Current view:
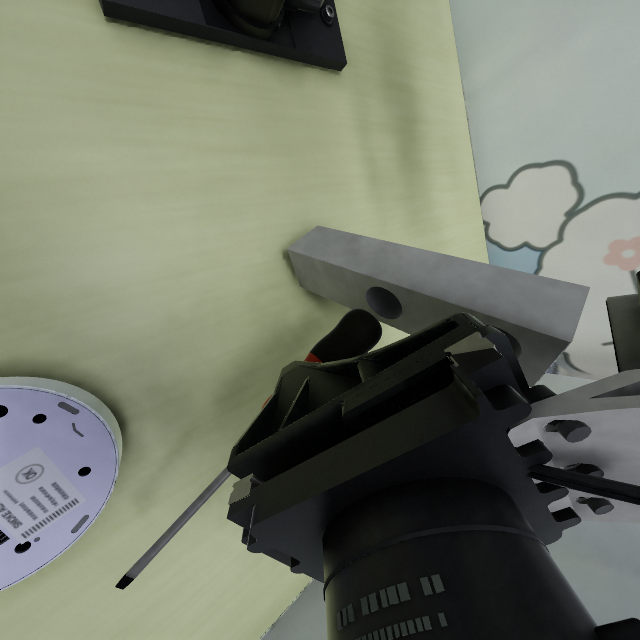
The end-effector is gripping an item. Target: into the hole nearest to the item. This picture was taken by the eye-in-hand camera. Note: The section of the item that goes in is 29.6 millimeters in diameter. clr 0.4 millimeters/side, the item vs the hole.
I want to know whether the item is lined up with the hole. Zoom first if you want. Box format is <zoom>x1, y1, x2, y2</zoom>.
<zoom>330, 250, 460, 380</zoom>
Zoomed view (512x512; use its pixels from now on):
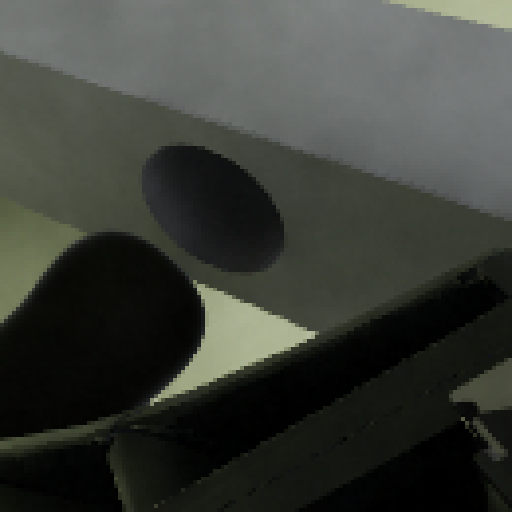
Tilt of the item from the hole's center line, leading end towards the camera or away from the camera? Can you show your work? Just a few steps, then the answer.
Leading end at [161, 268]
30 mm back along its center line: [50, 387]
If it were straight, that would be at [61, 383]
The difference has a component of 13.9 px away from the camera
At about 2.38 px/mm, that's 13.9 / 2.38 = 5.8 mm
Its back end leans asin(5.8 / 30) = 11° that way, so its leading end points towards the camera
=> towards
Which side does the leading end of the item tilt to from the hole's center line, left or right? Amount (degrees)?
2° right
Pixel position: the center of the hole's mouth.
[209, 211]
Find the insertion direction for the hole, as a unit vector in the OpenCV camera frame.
[0.64, -0.64, 0.42]
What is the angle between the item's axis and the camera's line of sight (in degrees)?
69
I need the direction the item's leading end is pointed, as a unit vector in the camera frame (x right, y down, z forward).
[0.69, -0.69, 0.23]
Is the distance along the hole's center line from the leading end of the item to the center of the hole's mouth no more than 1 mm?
no
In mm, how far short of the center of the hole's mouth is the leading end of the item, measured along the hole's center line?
16.3 mm
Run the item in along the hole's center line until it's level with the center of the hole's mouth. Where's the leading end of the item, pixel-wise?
[210, 212]
